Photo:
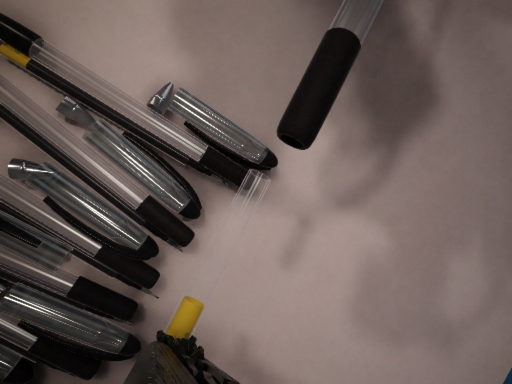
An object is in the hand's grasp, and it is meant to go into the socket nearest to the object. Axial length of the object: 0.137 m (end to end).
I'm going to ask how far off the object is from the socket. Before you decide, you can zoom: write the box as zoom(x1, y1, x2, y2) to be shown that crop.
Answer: zoom(190, 80, 400, 290)
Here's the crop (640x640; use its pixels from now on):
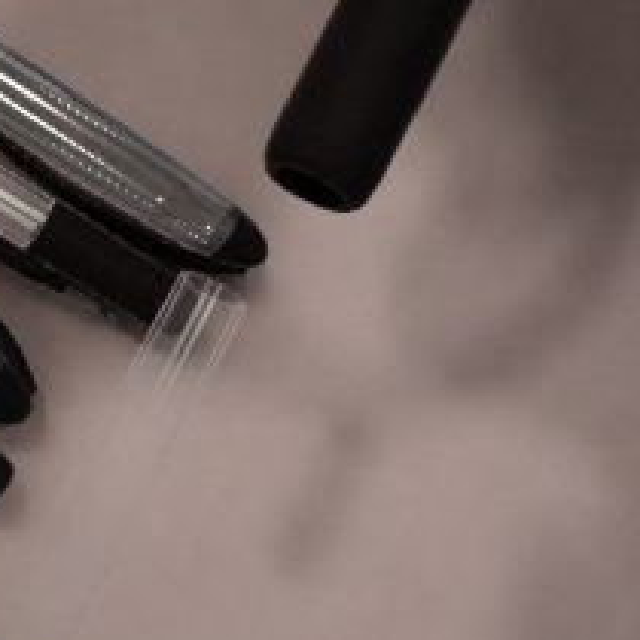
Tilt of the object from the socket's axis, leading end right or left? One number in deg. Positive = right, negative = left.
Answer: 0
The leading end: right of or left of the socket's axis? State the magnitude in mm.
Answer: 3.0 mm left
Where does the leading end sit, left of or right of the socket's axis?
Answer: Left
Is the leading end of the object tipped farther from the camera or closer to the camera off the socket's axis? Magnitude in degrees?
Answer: 8° farther
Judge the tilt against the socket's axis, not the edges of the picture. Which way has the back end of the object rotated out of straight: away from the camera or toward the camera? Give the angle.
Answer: Toward the camera, 8°
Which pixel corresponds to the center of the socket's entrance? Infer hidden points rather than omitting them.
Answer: [310, 186]
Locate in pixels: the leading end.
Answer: [212, 289]
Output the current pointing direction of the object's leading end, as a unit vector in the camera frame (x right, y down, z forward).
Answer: [0.45, -0.88, 0.18]
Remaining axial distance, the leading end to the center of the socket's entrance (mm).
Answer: 10.9 mm
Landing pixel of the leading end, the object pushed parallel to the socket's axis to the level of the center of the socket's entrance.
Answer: [278, 163]
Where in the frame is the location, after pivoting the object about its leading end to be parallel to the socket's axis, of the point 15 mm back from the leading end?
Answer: [121, 466]
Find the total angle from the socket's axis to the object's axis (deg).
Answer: 8
